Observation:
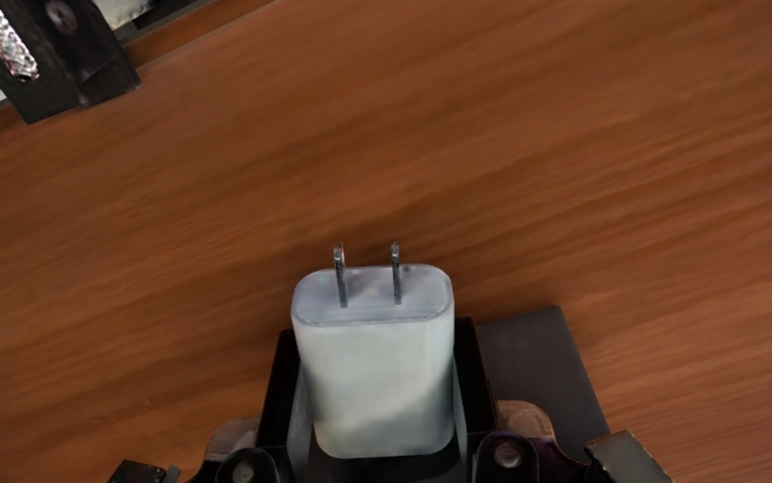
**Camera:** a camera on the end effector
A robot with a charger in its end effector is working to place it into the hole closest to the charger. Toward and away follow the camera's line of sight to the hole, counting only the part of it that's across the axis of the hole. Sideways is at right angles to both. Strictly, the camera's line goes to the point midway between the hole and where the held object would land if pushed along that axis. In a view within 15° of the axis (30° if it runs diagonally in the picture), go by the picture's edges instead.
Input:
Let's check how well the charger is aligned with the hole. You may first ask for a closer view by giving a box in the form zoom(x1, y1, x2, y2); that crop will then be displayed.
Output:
zoom(130, 133, 480, 483)
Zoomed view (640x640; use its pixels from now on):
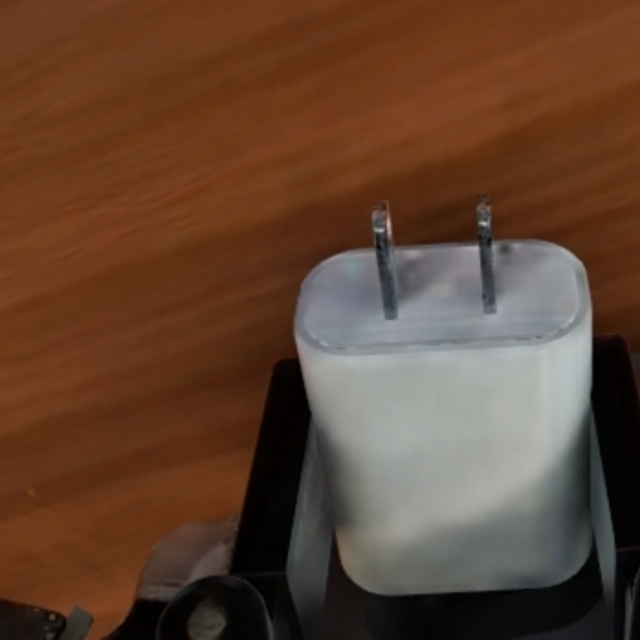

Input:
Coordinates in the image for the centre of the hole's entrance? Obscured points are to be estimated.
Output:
[483, 574]

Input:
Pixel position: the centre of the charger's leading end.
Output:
[465, 530]

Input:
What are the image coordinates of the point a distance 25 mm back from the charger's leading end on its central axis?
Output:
[454, 414]

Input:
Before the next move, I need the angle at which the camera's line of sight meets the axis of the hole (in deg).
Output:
40 degrees

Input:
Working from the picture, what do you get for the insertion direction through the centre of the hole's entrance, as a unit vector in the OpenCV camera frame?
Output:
[0.33, 0.79, 0.53]

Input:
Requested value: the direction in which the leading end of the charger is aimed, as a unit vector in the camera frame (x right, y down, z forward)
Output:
[0.07, 0.83, 0.55]

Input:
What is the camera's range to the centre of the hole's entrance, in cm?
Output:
17.7 cm

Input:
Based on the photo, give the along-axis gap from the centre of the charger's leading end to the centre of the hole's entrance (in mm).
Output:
8 mm

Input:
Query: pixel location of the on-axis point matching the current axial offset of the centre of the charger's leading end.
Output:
[467, 544]

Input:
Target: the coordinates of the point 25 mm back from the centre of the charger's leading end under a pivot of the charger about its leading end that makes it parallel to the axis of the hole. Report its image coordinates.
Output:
[409, 422]

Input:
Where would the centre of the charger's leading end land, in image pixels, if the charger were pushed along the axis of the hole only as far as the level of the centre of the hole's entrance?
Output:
[481, 560]

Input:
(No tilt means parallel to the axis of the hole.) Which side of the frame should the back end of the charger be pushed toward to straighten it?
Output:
Left

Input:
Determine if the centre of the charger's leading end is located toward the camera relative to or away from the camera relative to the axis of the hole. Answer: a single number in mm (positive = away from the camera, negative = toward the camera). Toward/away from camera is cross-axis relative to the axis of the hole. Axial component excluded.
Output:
3

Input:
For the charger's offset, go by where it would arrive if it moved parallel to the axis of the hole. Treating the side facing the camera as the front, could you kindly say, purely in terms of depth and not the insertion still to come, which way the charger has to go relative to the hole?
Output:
Toward the front
